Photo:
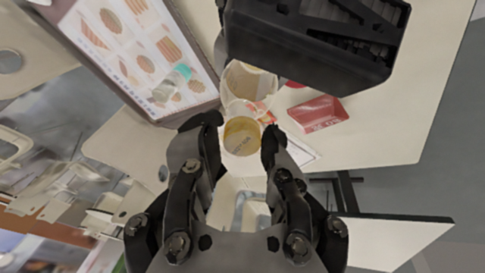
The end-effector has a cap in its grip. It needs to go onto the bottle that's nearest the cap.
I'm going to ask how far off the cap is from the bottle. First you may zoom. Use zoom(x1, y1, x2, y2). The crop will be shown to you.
zoom(190, 70, 290, 170)
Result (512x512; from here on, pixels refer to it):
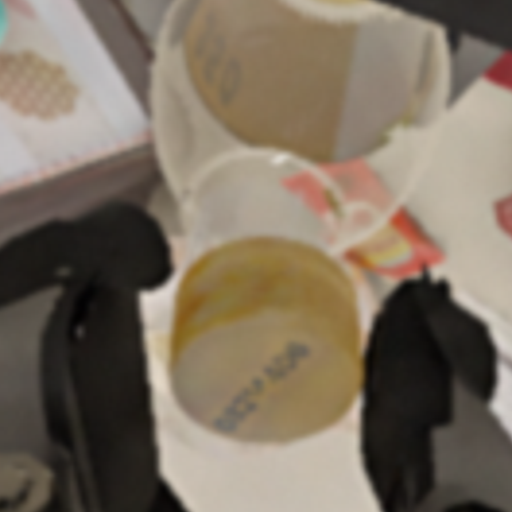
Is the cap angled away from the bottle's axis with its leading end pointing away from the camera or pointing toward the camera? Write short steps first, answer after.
Leading end at (266, 307)
10 mm back along its center line: (265, 352)
If it were straight, that would be at (254, 353)
The difference has a component of 2.6 px toward the camera
At about 4.43 px/mm, that's 2.6 / 4.43 = 0.6 mm
Its back end leans asin(0.6 / 10) = 3° that way, so its leading end points away from the camera
Answer: Away
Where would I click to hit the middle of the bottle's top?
(249, 282)
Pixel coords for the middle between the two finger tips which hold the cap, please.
(266, 312)
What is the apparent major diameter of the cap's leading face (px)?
183
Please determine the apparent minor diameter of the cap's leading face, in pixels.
135
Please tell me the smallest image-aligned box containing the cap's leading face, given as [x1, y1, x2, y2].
[174, 234, 358, 369]
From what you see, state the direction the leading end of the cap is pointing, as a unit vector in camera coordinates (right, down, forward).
[0.00, -0.71, 0.71]
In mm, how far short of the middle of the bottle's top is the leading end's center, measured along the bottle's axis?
4.5 mm
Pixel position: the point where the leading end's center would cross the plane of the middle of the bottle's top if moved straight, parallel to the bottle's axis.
(271, 288)
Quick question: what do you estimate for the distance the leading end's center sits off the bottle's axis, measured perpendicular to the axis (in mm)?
3.6
